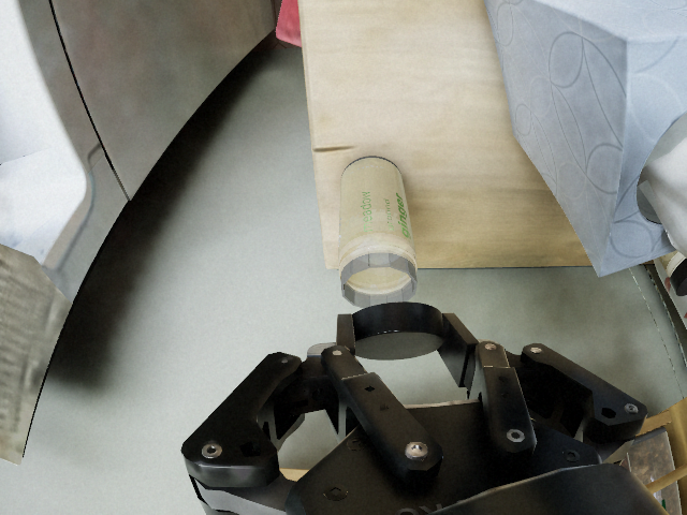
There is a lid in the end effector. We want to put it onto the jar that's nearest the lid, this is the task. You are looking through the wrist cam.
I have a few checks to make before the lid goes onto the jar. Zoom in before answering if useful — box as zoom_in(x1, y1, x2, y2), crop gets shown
zoom_in(280, 200, 460, 380)
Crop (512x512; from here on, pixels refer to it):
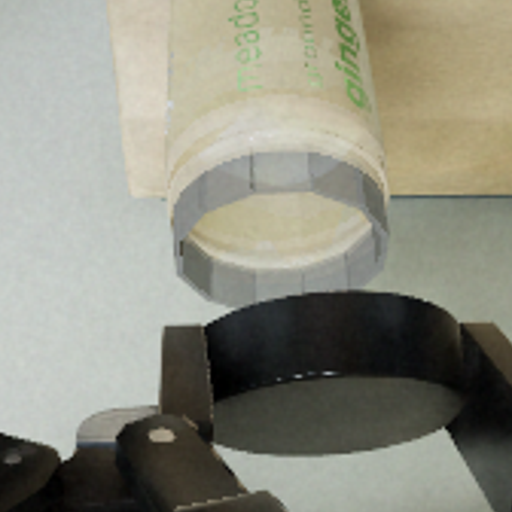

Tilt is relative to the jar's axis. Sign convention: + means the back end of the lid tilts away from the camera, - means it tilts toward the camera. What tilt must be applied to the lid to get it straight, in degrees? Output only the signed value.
-8.7

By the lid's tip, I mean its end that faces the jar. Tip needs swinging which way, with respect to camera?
Away from the camera.

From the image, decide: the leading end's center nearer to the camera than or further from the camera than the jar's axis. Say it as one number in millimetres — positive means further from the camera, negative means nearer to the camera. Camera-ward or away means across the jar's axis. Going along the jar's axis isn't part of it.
-2

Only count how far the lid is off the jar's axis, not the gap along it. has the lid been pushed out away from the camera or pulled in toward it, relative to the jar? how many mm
pulled in toward the camera, 2 mm

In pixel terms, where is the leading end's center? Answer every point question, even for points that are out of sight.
(324, 346)

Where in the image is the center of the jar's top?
(281, 256)

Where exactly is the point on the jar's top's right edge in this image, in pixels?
(390, 248)

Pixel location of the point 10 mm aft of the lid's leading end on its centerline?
(328, 399)

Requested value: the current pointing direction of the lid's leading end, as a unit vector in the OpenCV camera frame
[0.00, -0.85, 0.53]

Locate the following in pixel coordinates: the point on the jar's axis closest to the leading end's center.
(286, 355)

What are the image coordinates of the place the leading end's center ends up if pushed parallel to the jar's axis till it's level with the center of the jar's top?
(317, 246)

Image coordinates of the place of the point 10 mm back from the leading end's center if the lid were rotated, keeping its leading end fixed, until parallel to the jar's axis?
(328, 396)
